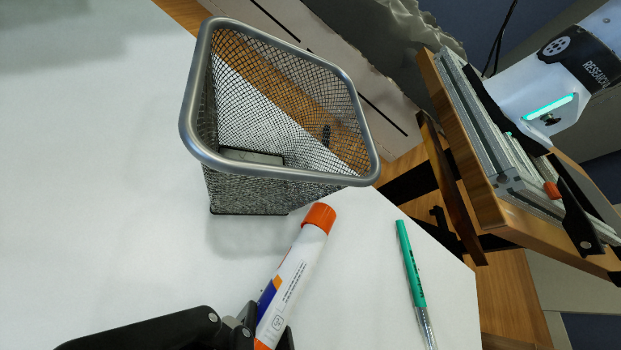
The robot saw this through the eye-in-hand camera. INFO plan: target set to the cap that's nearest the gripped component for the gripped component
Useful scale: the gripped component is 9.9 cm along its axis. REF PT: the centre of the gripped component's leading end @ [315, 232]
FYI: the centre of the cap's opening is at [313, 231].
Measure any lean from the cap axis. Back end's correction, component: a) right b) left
a

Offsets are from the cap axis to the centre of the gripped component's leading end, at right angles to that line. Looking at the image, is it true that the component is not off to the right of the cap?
No

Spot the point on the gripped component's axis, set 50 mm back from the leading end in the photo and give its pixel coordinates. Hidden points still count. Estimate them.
[285, 286]

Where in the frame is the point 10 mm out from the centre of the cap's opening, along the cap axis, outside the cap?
[308, 240]

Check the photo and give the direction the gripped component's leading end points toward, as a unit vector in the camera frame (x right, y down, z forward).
[0.46, -0.62, 0.63]

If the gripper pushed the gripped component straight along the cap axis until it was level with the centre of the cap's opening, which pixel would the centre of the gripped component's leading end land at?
[315, 232]

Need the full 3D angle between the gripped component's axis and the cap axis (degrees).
1.7°
